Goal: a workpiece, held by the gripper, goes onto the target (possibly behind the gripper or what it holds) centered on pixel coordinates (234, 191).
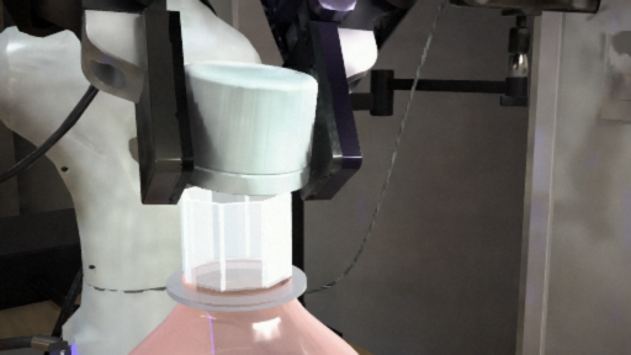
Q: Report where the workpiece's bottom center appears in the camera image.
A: [240, 172]

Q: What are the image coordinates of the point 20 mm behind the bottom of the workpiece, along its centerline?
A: [248, 86]

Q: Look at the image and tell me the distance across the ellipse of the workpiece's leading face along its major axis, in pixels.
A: 138 px

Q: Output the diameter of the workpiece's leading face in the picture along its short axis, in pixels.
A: 41 px

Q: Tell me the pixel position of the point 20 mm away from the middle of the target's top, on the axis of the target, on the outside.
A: [232, 105]

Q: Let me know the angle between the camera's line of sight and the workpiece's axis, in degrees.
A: 73°

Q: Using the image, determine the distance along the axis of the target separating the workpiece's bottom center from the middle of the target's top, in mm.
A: 5 mm

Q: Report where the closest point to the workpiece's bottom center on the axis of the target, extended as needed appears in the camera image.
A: [233, 171]

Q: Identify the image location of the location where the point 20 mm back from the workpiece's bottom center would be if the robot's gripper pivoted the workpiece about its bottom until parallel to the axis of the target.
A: [238, 84]

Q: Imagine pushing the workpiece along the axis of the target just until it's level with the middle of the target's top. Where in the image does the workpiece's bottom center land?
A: [240, 193]

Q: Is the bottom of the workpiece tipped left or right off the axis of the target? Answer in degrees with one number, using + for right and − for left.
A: -6

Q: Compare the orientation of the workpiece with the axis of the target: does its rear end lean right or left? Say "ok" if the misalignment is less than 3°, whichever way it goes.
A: right

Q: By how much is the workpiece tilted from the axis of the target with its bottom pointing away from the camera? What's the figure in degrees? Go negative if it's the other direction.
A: 8
